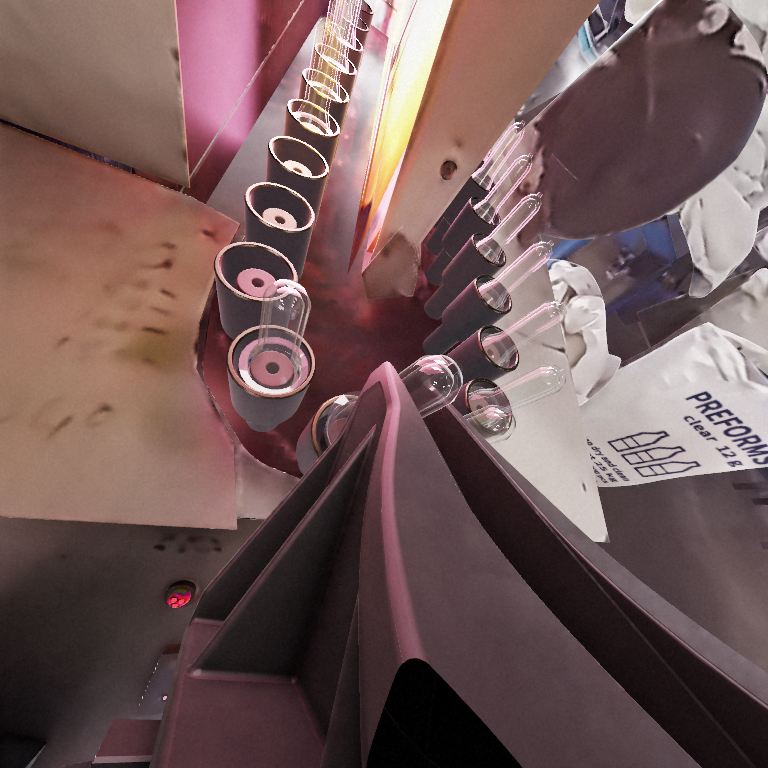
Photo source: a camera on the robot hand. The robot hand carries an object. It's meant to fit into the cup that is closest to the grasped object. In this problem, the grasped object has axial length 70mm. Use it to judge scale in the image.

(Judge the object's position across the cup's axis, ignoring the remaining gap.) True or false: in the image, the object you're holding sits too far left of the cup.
True
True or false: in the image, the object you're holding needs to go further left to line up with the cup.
False
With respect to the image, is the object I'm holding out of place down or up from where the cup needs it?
down
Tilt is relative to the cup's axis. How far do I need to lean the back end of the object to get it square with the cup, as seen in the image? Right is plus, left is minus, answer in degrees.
-5.2°
